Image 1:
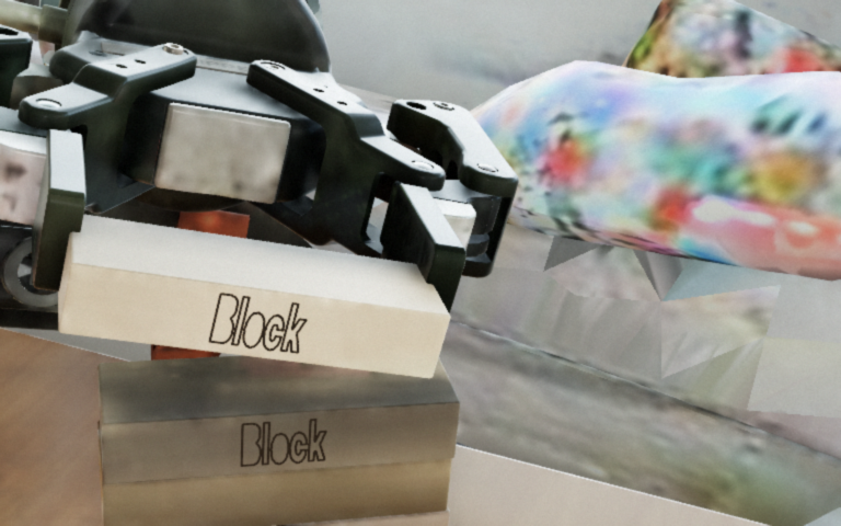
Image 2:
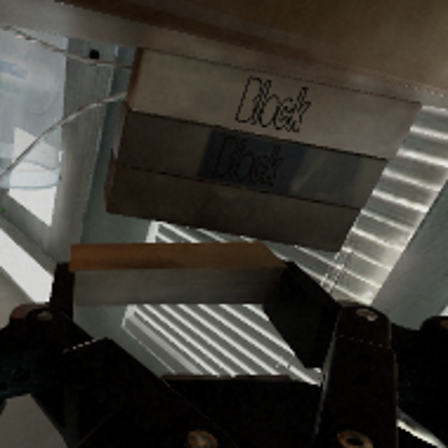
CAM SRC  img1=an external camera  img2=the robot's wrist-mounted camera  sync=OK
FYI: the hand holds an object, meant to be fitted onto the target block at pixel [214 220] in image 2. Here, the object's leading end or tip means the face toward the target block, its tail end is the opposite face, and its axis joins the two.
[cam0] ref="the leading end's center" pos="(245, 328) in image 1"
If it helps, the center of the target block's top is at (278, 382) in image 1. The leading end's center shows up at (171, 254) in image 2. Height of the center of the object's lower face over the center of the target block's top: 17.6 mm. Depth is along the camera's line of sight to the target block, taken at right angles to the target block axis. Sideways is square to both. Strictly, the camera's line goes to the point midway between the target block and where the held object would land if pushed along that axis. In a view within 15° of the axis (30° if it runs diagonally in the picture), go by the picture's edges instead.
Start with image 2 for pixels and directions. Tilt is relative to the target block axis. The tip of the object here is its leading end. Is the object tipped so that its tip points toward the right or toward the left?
Its tip points toward the left.

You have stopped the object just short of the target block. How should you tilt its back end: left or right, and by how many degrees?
Left, 11°

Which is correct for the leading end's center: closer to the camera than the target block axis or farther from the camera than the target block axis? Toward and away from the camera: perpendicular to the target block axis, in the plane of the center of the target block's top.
Farther

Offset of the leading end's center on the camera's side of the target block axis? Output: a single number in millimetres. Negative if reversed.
-4

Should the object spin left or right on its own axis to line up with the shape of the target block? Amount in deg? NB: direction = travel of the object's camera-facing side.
0°

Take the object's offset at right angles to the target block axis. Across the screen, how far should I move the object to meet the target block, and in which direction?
10 mm to the right
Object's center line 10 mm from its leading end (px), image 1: (256, 284)
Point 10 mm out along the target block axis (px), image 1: (280, 341)
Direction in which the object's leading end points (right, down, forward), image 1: [-0.26, 0.89, 0.37]
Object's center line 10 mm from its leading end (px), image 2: (169, 278)
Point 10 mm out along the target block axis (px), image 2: (204, 247)
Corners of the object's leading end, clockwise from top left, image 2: (70, 243), (262, 240), (288, 266), (68, 269)
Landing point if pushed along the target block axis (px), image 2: (186, 208)
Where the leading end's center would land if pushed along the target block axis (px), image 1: (243, 402)

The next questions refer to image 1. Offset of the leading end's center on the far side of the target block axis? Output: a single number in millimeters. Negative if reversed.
-8
